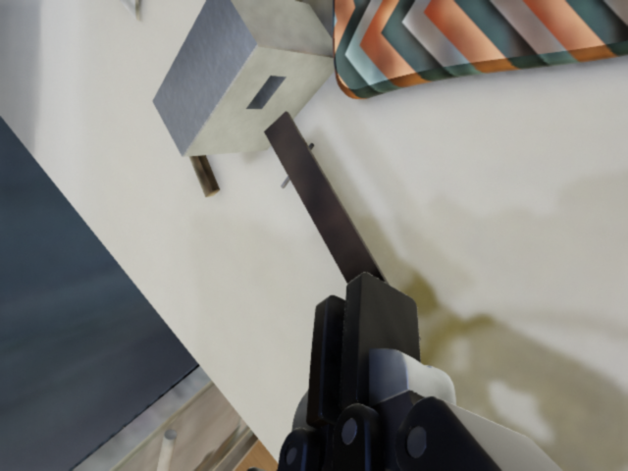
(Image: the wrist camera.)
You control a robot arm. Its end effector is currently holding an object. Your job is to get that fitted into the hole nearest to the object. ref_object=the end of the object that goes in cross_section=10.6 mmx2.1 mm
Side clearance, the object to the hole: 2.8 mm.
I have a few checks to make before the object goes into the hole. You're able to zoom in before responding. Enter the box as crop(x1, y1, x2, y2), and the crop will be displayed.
crop(170, 70, 370, 270)
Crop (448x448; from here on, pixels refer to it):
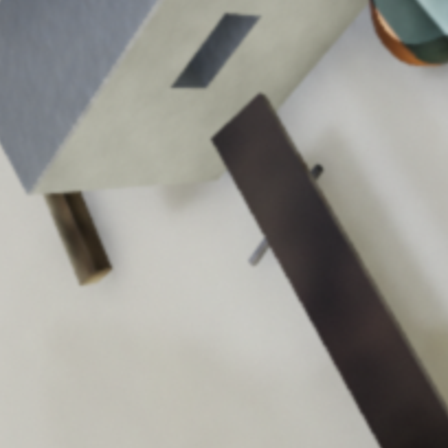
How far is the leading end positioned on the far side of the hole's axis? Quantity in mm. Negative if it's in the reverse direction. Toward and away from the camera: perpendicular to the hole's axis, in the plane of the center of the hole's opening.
0.5
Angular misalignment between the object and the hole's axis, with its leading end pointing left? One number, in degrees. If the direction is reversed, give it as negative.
-1
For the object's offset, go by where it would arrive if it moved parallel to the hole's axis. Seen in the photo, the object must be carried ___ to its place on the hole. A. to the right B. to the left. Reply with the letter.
A
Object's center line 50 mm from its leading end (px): [401, 399]
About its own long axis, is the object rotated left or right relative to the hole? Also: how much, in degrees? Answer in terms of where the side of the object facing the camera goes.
Right, 19°
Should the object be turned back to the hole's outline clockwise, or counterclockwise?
counterclockwise
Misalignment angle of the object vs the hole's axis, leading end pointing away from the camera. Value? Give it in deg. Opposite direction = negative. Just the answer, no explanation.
1
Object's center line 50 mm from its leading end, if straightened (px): [405, 397]
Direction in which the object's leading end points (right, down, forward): [-0.48, -0.85, 0.23]
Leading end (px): [237, 116]
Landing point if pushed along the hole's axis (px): [204, 61]
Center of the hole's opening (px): [215, 52]
